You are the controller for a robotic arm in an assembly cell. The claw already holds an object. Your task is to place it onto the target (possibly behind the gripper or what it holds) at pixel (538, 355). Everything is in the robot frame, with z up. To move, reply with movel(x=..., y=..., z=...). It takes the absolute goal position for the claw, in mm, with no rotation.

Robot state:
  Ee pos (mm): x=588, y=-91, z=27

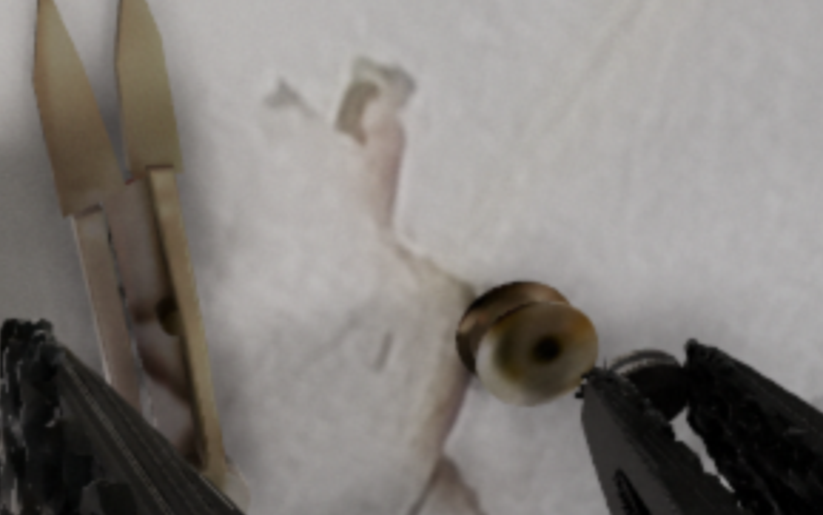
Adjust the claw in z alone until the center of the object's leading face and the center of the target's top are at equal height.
movel(x=588, y=-91, z=11)

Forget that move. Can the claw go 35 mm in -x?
movel(x=553, y=-91, z=27)
